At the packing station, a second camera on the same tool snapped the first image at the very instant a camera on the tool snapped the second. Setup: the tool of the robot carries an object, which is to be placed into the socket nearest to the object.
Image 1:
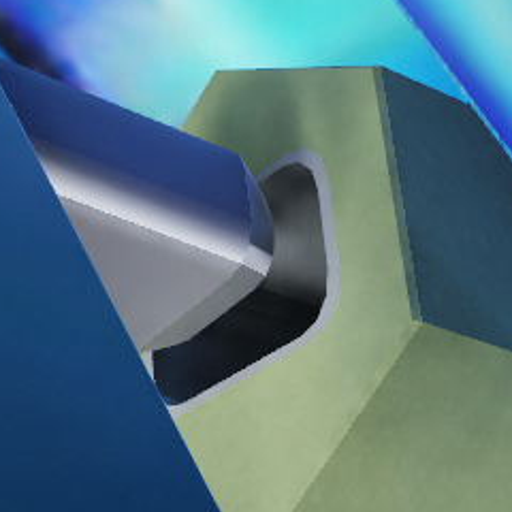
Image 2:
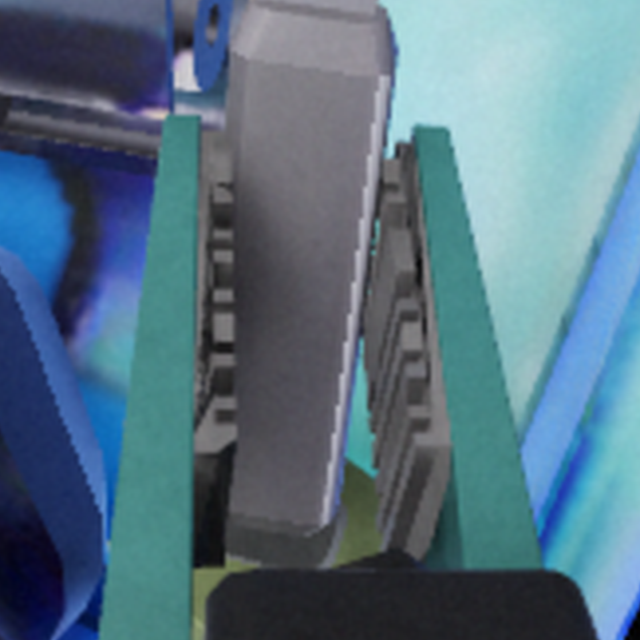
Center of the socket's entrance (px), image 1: (232, 285)
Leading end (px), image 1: (216, 270)
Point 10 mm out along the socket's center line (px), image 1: (129, 252)
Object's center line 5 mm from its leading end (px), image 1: (164, 251)
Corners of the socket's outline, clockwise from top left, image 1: (147, 259), (312, 145), (333, 317), (154, 419)
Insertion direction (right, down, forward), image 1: [0.81, 0.33, 0.49]
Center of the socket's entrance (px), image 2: (258, 519)
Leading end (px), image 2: (271, 510)
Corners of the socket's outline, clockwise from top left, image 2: (200, 464), (345, 501), (320, 577), (167, 537)
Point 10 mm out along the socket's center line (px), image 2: (262, 471)
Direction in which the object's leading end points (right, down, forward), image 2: [-0.08, 0.84, 0.54]
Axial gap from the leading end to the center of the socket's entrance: 3 mm
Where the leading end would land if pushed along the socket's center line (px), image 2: (269, 524)
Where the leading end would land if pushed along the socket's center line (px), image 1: (246, 280)
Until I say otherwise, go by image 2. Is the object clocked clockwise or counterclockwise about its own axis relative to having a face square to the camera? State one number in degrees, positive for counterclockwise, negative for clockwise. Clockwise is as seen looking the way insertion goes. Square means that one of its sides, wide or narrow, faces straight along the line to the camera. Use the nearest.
-6
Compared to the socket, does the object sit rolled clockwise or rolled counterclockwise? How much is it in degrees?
5 degrees counterclockwise
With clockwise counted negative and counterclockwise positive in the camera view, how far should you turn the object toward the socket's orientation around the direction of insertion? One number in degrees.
-5°
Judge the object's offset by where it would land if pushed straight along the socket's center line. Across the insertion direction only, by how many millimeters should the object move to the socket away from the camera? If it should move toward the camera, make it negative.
+1 mm
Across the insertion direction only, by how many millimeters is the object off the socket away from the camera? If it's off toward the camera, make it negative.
-1 mm
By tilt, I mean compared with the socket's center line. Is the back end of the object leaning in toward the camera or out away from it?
away
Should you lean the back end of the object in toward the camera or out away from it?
toward
